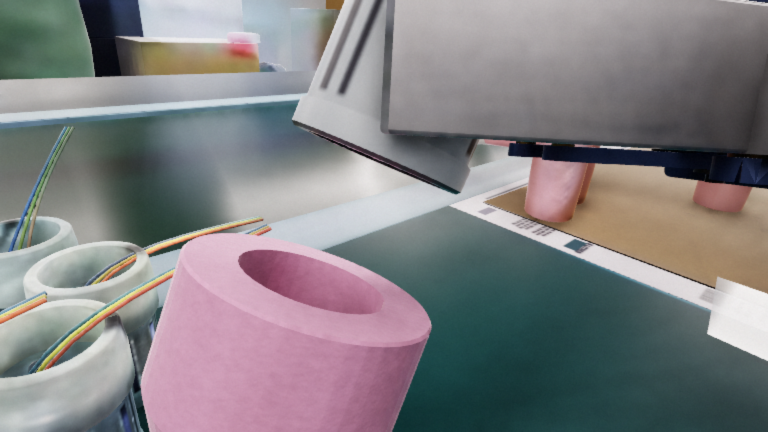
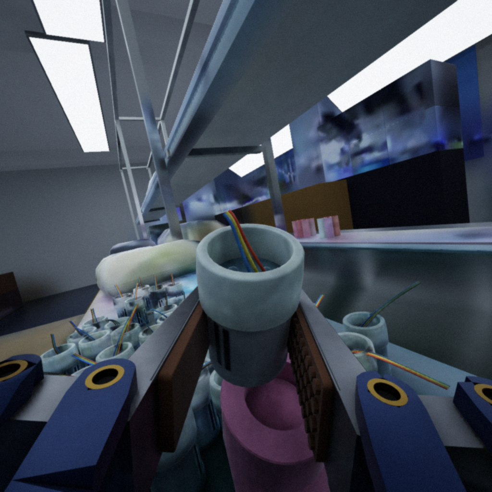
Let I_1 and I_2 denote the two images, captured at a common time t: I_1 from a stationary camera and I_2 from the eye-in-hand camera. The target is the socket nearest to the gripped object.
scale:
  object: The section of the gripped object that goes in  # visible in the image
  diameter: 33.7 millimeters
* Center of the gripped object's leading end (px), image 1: (376, 160)
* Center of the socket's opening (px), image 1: (314, 278)
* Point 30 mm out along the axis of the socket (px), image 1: (357, 154)
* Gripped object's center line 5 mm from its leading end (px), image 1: (386, 135)
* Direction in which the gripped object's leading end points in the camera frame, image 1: [-0.39, 0.92, 0.09]
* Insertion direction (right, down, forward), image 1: [-0.34, 0.93, 0.11]
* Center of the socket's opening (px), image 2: (278, 390)
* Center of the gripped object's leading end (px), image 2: (248, 348)
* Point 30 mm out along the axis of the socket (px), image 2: (283, 348)
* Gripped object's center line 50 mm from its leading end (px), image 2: (250, 251)
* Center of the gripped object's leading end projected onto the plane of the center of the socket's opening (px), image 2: (247, 390)
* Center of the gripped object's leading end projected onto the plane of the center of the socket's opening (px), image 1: (324, 305)
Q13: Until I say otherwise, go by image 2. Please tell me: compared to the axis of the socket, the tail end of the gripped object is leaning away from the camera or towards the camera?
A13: Towards
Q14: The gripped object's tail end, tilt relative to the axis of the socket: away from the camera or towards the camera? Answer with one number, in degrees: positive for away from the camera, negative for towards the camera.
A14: -4
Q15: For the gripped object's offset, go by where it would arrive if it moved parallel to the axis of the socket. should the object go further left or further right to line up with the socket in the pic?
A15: further right
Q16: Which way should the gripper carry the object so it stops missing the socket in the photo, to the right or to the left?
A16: It should carry it to the right.
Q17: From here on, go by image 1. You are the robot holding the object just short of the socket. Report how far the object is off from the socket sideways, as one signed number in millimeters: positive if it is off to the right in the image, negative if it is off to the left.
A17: +3.9 mm
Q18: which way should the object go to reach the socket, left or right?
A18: left
